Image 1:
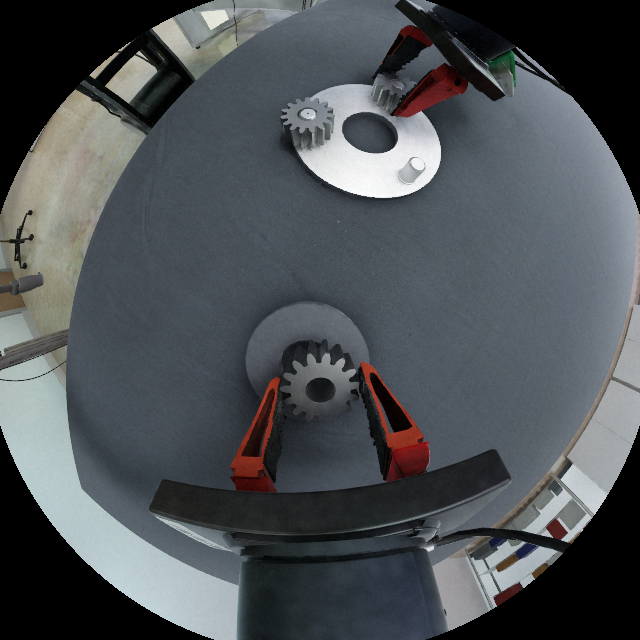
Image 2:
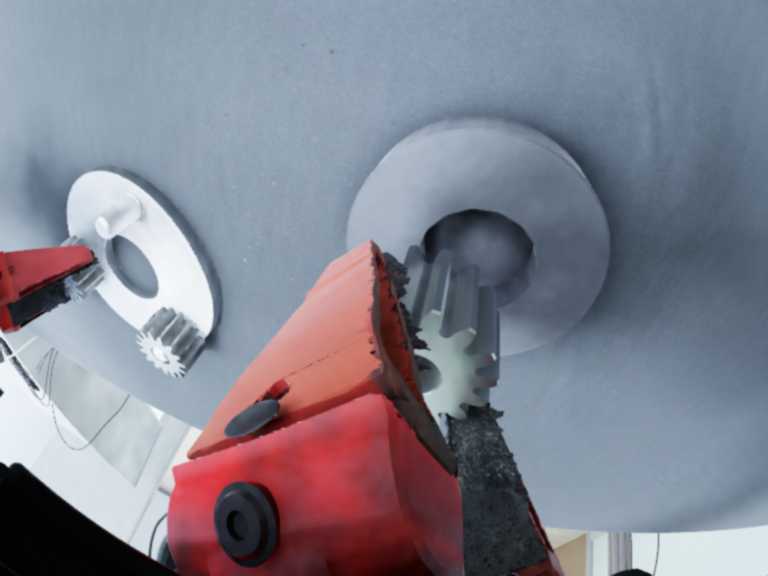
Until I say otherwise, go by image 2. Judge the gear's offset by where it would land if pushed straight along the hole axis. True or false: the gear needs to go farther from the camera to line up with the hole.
True

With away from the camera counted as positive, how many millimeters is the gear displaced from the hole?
-4 mm

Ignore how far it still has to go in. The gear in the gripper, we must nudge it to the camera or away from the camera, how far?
Away from the camera, 4 mm.

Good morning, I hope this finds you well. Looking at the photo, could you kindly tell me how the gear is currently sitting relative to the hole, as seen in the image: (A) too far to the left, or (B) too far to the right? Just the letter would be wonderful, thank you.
A

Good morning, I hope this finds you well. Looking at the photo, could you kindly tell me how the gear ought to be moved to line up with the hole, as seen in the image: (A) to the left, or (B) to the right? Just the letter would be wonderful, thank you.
B

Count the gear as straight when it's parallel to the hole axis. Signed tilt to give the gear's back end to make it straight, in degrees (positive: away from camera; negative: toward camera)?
+2°

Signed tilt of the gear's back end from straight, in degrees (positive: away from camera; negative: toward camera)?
-2°

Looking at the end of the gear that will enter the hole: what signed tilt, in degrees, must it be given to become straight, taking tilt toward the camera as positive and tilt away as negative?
2°
